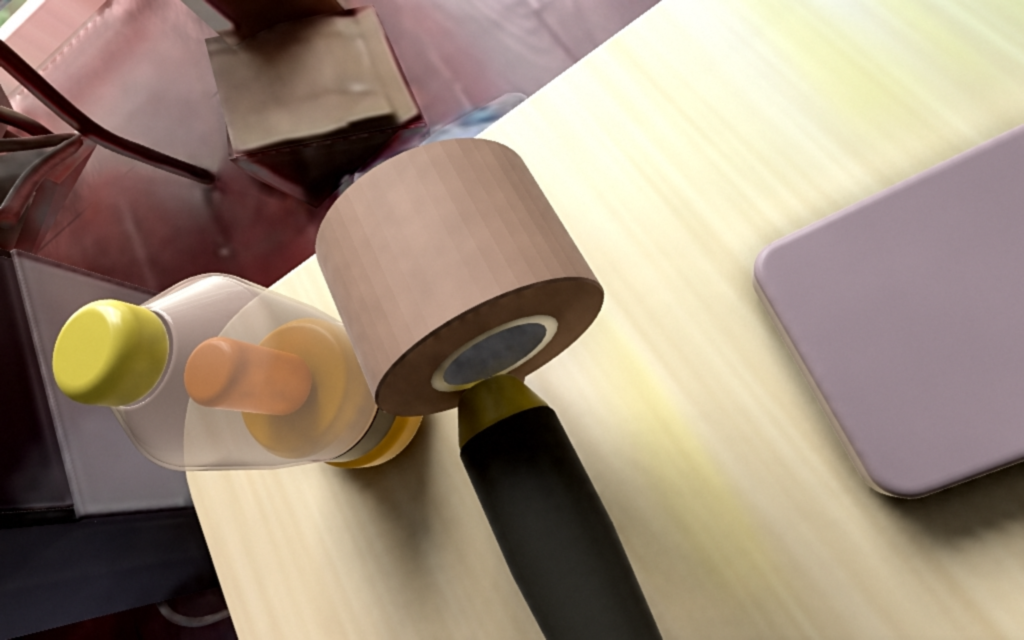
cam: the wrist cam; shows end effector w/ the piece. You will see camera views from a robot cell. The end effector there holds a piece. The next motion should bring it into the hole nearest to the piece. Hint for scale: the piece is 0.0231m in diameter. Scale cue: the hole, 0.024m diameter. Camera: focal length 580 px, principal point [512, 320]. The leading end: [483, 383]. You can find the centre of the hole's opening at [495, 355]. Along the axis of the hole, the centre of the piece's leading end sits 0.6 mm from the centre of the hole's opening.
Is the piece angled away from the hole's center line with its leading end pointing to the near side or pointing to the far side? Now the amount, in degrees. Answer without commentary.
0 deg
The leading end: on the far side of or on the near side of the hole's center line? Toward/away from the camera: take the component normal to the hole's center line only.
far side
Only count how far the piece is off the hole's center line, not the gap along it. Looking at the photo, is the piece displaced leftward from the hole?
Yes
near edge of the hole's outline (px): [487, 336]
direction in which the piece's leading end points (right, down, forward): [-0.43, -0.82, 0.36]
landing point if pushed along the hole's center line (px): [482, 381]
